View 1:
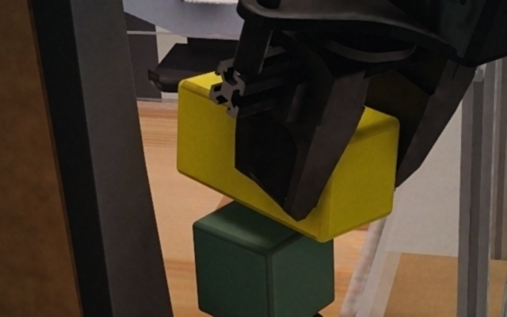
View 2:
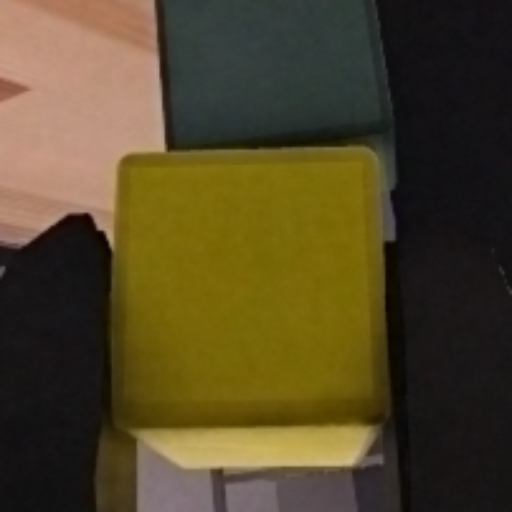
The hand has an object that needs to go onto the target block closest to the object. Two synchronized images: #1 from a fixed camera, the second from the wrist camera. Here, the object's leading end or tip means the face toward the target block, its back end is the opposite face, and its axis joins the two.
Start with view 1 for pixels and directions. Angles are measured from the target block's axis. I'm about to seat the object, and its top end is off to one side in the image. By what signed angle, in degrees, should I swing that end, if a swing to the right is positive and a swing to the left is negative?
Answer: -5°
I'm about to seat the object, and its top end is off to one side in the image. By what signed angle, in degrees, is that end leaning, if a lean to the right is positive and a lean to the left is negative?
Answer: 5°
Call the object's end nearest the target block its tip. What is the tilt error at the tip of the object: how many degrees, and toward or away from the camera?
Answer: 2° toward the camera
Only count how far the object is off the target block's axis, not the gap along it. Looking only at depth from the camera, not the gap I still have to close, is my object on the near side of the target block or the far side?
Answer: It's on the far side.
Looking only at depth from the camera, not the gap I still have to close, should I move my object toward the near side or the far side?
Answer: Toward the near side.
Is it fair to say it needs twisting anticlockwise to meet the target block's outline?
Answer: Yes
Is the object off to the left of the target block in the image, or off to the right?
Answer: It's off to the right.
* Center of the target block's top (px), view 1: (262, 217)
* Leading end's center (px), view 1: (280, 194)
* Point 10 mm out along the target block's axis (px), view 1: (261, 185)
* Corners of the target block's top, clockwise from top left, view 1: (189, 222), (257, 184), (335, 212), (268, 253)
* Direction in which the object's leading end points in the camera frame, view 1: [-0.04, 0.92, 0.39]
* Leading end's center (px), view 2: (257, 221)
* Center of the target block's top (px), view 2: (290, 178)
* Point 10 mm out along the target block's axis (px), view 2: (299, 249)
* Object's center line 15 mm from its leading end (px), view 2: (259, 334)
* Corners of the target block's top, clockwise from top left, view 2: (163, 161), (396, 128), (398, 191), (204, 218)
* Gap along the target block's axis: 6 mm
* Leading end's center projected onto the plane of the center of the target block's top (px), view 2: (252, 177)
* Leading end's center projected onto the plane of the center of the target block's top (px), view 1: (281, 213)
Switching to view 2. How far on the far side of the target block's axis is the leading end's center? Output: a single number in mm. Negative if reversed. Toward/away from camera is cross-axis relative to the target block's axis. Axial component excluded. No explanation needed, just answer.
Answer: -2
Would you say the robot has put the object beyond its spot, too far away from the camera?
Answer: No
